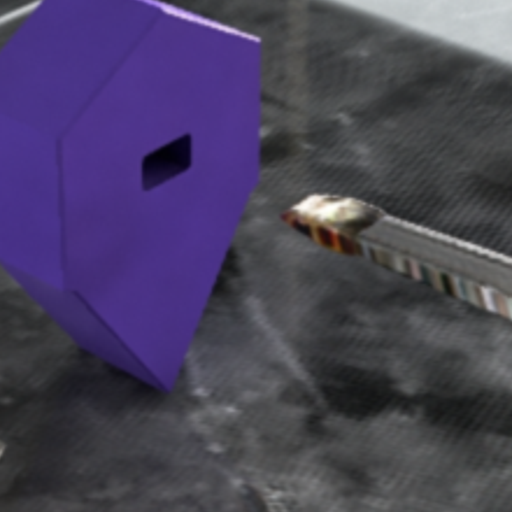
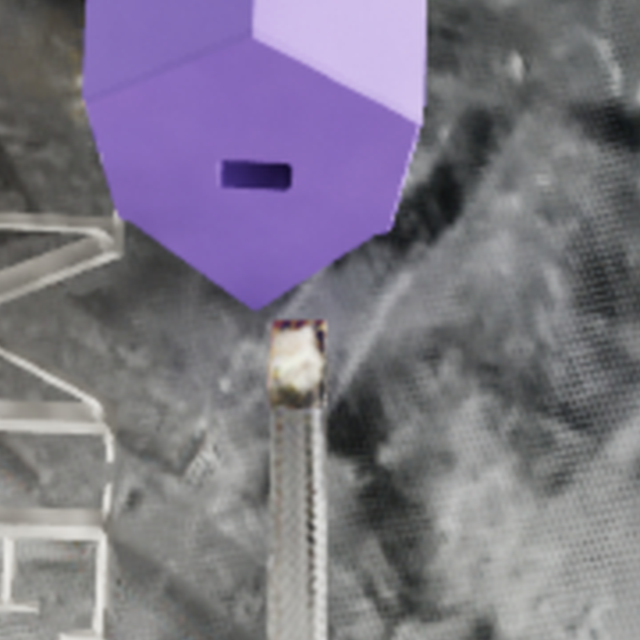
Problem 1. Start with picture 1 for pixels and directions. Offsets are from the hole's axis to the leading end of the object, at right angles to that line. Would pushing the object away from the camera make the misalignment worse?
Yes
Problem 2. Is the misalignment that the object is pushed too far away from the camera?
Yes
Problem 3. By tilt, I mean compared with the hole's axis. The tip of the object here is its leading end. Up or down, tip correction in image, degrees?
Up 2°
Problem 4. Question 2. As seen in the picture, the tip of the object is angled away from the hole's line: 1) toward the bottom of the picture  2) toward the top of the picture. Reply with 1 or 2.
1
